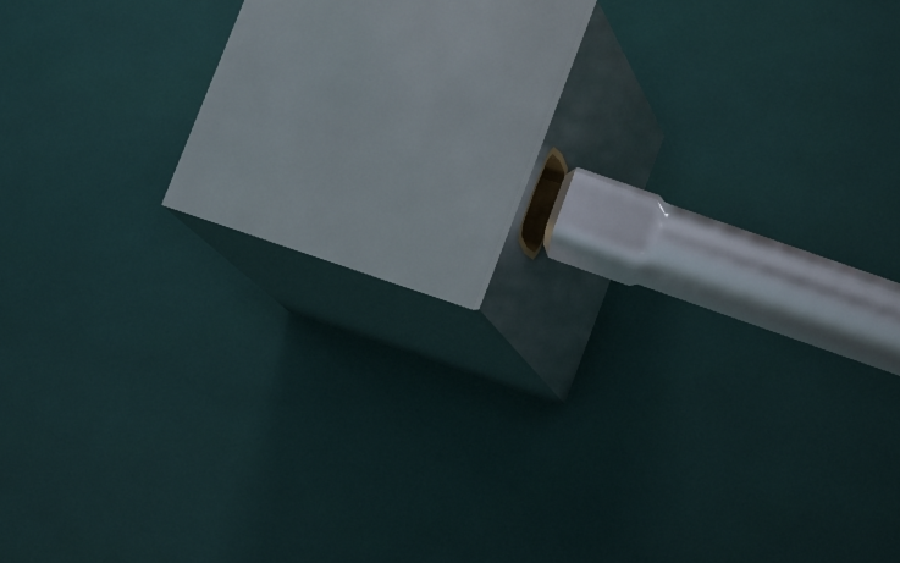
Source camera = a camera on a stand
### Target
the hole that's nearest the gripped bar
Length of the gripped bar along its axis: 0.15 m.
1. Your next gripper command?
Tilt the gripped bar's rear end 11 degrees toward the camera, pivoting on its leading end. Then push it straight in.
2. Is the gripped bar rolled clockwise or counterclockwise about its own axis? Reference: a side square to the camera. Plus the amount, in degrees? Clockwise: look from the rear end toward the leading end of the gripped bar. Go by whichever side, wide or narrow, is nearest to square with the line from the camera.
clockwise, 17 degrees
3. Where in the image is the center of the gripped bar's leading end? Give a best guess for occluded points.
x=554, y=209
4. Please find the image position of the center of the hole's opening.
x=543, y=203
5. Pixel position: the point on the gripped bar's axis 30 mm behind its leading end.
x=800, y=295
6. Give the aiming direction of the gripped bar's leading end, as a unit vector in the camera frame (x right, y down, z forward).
[-0.94, -0.33, 0.13]
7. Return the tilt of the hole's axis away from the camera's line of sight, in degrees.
75 degrees
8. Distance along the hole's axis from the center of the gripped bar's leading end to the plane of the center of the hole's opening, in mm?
1.4 mm
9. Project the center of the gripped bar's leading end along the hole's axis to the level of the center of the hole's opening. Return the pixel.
x=543, y=206
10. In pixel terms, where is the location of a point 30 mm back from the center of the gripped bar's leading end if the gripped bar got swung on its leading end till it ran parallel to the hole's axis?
x=799, y=288
